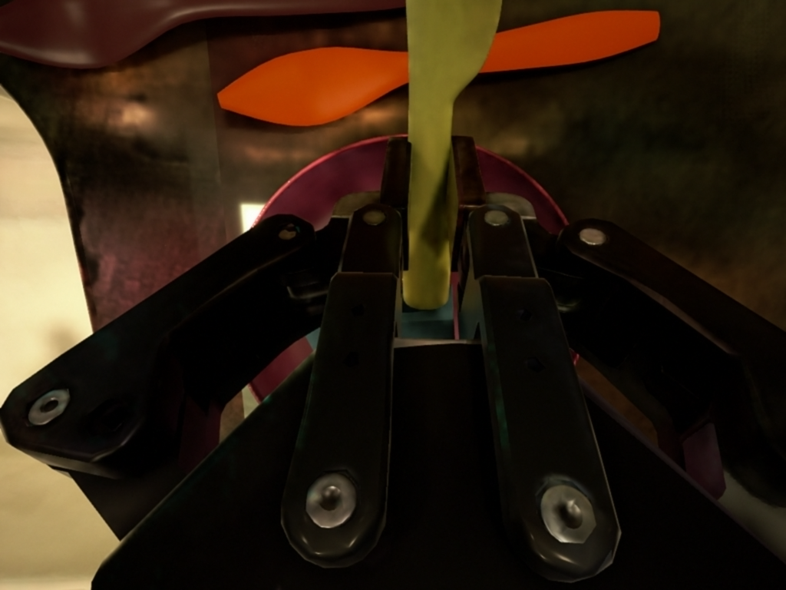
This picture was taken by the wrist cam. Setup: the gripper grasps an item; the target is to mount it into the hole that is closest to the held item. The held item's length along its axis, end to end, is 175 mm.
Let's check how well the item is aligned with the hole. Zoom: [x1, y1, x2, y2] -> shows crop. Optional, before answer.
[320, 170, 500, 350]
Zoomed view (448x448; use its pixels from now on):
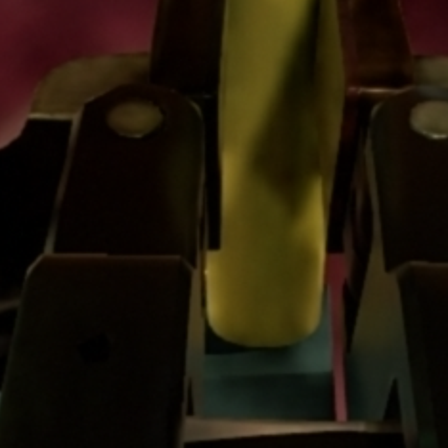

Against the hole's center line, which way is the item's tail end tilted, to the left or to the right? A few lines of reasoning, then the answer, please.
Leading end at (263, 340)
50 mm back along its center line: (268, 138)
If it were straight, that would be at (232, 126)
The difference has a component of 32.3 px to the right
At about 6.92 px/mm, that's 32.3 / 6.92 = 4.7 mm
Its tail end leans asin(4.7 / 50) = 5° that way, so its leading end points to the left
Answer: Right

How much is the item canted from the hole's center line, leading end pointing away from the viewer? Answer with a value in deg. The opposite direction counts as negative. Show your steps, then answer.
If it were straight, the item would be seen about 40° from end-on
It's seen about 36° from end-on
Its tail end leans 40 - 36 = 4° toward the viewer, so its leading end points away from the viewer
Answer: 4

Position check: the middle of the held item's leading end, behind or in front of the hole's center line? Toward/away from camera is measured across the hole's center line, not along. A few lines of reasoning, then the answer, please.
Leading end at (263, 340), hole at (228, 334)
Gap along the axis ≈ 0.7 mm
Pushed straight in, it lands at (263, 343)
Its miss has a component of 14.6 px toward the viewer
Scale that way ≈ 4.08 px/mm
Offset = 14.6 / 4.08 = 3.6 mm
Answer: In front

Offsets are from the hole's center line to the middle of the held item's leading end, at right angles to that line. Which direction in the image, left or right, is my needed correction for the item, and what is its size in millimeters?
Left, 6.3 mm
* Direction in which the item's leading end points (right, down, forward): [0.05, 0.61, 0.79]
